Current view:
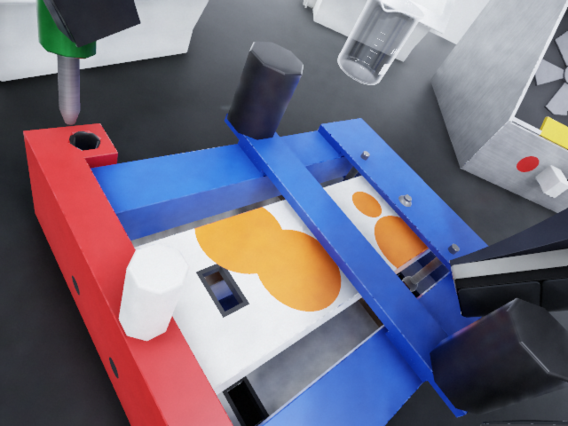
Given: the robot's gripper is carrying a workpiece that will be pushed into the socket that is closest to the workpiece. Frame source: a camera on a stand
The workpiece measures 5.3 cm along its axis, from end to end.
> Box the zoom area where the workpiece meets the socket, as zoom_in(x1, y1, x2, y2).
zoom_in(20, 30, 170, 180)
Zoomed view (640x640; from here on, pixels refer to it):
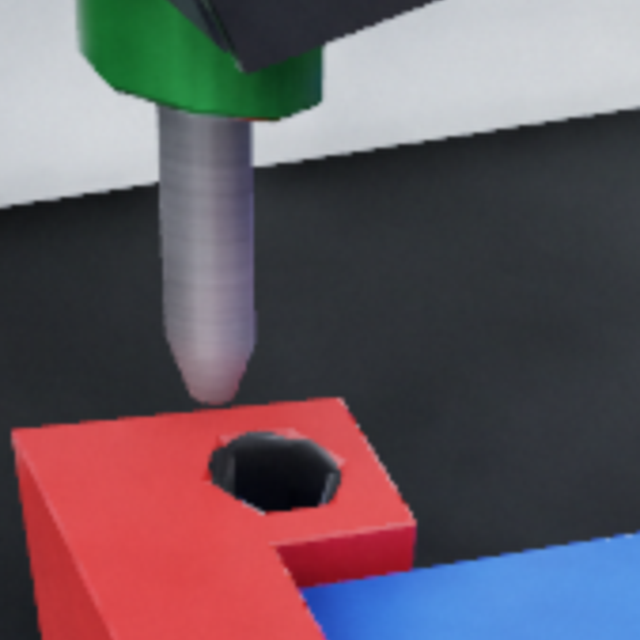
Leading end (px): (211, 397)
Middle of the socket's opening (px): (277, 470)
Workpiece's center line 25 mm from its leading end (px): (204, 73)
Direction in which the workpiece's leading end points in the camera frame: [-0.29, 0.79, 0.54]
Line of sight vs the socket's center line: 48 degrees
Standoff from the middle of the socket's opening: 2.6 mm
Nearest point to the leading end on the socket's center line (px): (277, 445)
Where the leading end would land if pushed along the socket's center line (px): (212, 423)

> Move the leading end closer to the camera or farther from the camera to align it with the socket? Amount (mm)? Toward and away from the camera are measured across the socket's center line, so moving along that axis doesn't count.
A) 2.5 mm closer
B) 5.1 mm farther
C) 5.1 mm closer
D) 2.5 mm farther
C

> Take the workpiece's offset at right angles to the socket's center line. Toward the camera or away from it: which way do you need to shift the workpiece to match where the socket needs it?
Toward

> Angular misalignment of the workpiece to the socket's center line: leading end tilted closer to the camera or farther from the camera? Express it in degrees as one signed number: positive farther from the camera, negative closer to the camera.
-14

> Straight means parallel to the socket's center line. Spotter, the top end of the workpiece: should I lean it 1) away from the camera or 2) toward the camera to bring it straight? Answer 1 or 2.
2
